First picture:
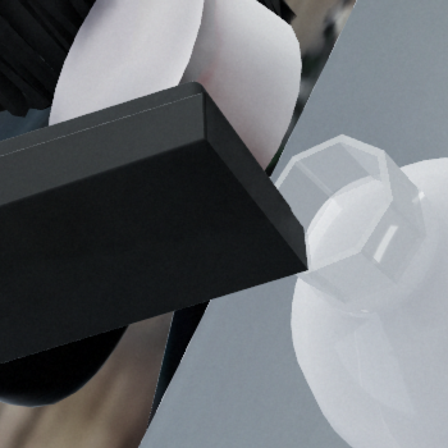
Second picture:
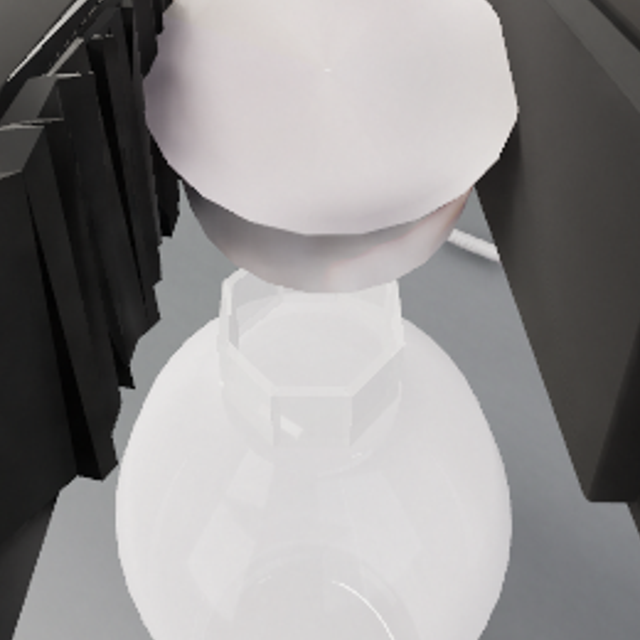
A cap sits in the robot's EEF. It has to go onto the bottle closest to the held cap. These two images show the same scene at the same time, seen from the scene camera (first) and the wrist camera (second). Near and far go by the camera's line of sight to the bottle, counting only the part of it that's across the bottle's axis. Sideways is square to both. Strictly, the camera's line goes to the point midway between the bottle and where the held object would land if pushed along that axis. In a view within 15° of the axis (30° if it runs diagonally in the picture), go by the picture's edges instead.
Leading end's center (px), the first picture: (224, 116)
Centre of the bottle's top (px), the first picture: (324, 202)
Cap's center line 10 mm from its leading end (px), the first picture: (164, 83)
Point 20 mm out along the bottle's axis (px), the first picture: (256, 138)
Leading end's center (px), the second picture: (325, 157)
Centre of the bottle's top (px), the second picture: (310, 311)
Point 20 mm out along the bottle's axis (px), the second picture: (309, 211)
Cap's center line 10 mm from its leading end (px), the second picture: (326, 105)
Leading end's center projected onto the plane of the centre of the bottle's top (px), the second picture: (323, 309)
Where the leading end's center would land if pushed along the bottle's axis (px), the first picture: (327, 210)
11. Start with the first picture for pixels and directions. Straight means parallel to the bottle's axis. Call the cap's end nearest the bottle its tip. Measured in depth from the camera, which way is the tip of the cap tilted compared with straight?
Toward the camera
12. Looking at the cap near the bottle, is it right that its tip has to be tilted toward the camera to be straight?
No
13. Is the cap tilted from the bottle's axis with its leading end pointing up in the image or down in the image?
Up
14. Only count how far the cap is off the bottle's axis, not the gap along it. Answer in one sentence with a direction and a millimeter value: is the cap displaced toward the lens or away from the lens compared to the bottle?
It is displaced 2 mm toward the lens.
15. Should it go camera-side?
No.
